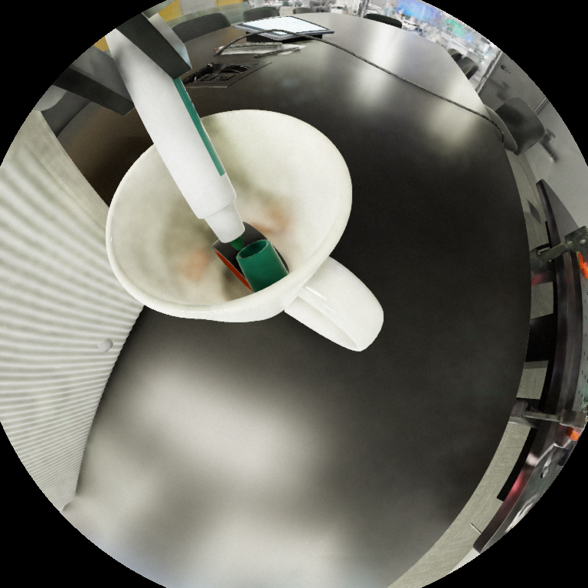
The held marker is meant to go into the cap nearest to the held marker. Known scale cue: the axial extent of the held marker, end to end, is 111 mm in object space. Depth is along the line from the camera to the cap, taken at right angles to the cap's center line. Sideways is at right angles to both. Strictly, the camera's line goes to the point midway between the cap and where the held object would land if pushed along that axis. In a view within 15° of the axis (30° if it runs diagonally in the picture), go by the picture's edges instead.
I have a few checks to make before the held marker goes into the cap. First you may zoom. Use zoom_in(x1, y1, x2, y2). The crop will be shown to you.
zoom_in(120, 130, 290, 300)
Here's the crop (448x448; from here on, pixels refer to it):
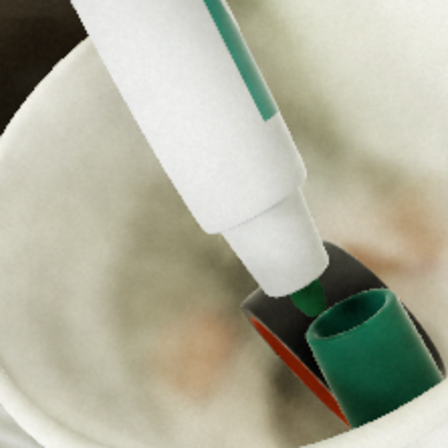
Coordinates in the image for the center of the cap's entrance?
[349, 313]
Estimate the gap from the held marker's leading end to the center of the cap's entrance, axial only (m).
0.004
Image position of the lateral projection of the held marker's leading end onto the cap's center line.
[340, 295]
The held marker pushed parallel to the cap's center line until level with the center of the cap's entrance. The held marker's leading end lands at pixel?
[327, 330]
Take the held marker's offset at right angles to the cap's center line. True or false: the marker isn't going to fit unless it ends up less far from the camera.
False
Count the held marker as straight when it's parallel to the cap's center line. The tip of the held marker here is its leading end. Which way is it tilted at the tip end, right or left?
right
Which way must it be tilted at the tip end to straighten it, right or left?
left
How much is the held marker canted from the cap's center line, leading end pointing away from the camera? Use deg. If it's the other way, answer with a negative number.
6
